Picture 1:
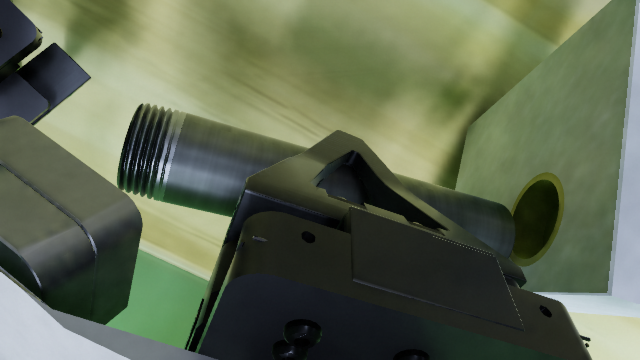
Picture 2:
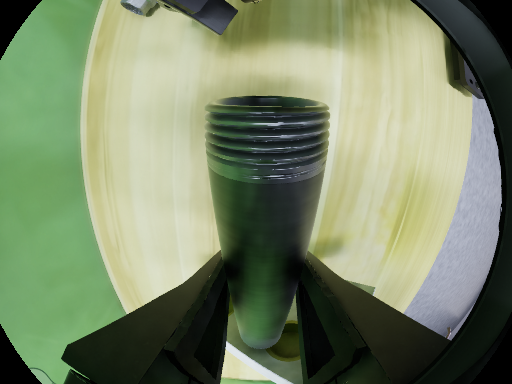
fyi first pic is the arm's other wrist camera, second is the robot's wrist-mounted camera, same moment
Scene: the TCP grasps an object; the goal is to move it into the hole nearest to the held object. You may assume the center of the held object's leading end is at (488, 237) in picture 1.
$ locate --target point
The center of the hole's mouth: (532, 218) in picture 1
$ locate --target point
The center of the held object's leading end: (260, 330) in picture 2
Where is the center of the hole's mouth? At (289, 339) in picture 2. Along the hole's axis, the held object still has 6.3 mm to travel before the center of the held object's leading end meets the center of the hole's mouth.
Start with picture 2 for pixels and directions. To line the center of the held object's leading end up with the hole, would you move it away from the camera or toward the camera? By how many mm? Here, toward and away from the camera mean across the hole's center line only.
Toward, 10.0 mm
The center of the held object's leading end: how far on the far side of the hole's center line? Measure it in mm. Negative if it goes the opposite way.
10.0
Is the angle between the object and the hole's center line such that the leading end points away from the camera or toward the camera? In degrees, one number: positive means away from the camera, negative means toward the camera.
16
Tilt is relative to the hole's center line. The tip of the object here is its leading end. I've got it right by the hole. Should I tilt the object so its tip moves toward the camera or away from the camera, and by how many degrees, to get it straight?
Tip toward the camera, 16°
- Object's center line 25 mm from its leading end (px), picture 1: (441, 225)
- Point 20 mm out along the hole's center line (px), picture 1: (484, 204)
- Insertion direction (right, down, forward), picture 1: [0.96, 0.29, 0.00]
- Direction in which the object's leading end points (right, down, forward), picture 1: [0.92, 0.25, 0.29]
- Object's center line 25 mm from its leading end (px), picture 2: (261, 319)
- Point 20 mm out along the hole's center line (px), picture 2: (288, 326)
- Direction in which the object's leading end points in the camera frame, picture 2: [0.00, 0.85, 0.53]
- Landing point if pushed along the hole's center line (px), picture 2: (261, 334)
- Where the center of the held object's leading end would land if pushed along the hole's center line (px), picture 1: (502, 241)
